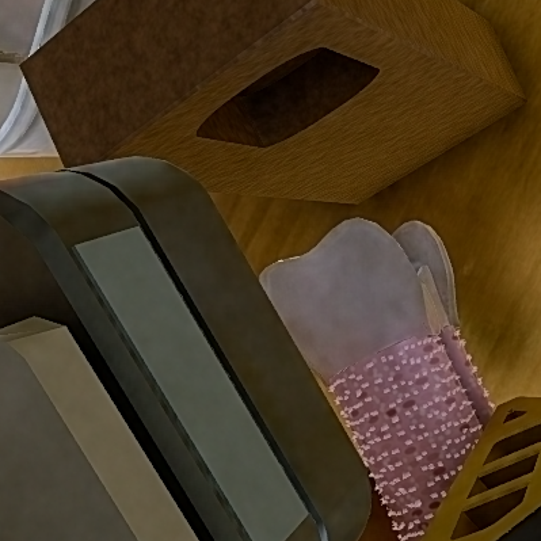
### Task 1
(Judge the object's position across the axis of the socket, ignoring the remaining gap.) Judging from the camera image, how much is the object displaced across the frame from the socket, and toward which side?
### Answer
2.4 mm toward the left

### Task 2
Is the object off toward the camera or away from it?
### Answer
away
